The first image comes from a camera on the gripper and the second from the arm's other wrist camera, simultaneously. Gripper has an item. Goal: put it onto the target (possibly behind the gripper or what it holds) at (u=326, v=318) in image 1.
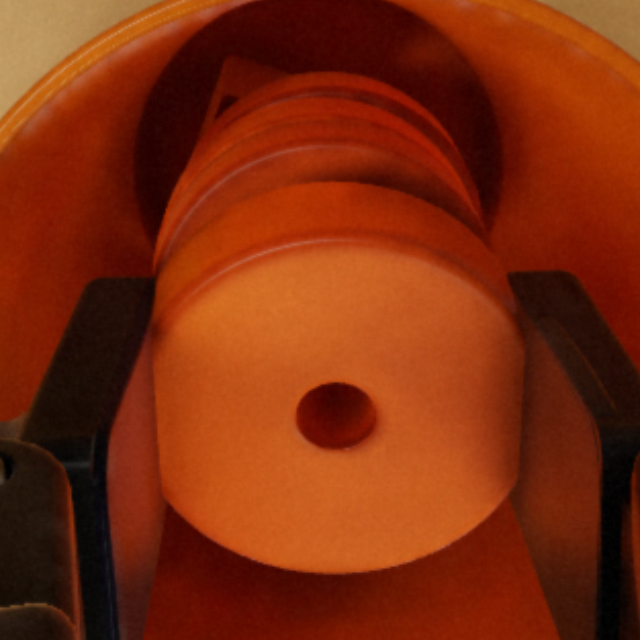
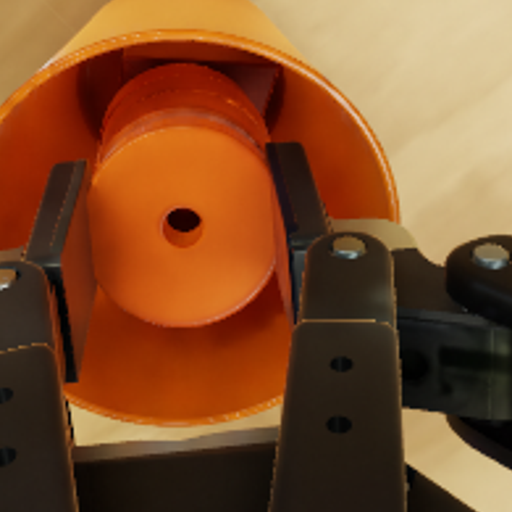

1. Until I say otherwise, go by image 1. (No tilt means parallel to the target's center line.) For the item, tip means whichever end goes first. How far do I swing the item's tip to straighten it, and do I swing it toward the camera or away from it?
13°, away from the camera
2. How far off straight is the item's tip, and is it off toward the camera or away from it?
13°, toward the camera
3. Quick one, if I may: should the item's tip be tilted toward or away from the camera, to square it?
Away
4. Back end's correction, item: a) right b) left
a
